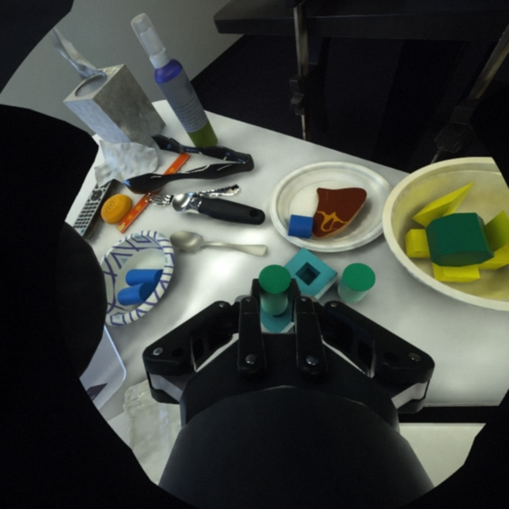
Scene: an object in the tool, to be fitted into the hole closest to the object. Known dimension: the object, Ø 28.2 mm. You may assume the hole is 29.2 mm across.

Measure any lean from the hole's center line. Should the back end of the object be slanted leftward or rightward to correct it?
It should be slanted leftward.
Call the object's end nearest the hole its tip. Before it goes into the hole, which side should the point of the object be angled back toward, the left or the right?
It should be angled back toward the right.
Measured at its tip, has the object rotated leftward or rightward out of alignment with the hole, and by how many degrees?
Leftward, 12°
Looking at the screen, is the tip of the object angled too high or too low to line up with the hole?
Too low
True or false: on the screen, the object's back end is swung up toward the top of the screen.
True
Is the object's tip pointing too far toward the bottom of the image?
Yes
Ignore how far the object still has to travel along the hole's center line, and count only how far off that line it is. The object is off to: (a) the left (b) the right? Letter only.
a
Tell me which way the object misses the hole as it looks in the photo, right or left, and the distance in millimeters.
Left, 2.9 millimeters
